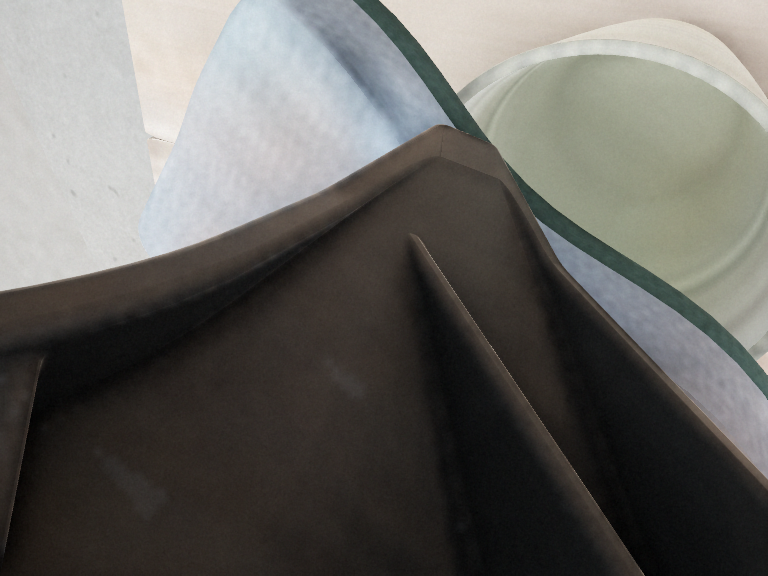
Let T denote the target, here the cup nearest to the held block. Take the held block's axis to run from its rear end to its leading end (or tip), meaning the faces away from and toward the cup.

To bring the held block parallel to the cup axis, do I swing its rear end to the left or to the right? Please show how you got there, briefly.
Leading end at (459, 292)
10 mm back along its center line: (437, 316)
If it were straight, that would be at (440, 319)
The difference has a component of 3.5 px to the left
At about 5.24 px/mm, that's 3.5 / 5.24 = 0.7 mm
Its rear end leans asin(0.7 / 10) = 4° that way, so its leading end points to the right
=> Right
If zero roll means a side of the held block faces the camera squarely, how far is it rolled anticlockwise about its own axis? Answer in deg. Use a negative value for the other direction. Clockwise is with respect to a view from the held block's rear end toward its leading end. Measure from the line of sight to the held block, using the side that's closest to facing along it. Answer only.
-6
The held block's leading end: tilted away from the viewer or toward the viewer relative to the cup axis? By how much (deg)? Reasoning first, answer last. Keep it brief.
If it were straight, the held block would be seen about 38° from end-on
It's seen about 38° from end-on
Its rear end leans 38 - 38 = 0°
=> 0°
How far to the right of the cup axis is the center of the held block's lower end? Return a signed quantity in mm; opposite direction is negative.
-16.7
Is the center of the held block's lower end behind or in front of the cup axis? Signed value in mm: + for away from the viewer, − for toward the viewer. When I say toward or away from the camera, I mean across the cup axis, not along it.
16.5
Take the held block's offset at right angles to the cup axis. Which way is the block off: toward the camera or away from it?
Away from the camera, 16.5 mm.
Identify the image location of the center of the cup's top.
(583, 248)
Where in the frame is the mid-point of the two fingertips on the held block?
(360, 251)
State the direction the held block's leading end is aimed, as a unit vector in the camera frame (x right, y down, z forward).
[0.49, -0.46, 0.74]
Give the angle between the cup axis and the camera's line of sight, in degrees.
30°
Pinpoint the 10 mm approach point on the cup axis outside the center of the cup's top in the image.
(572, 273)
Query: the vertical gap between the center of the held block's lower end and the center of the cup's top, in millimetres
10.4 mm
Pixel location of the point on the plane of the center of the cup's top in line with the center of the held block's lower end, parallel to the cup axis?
(476, 267)
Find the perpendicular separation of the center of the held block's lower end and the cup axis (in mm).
23.5 mm
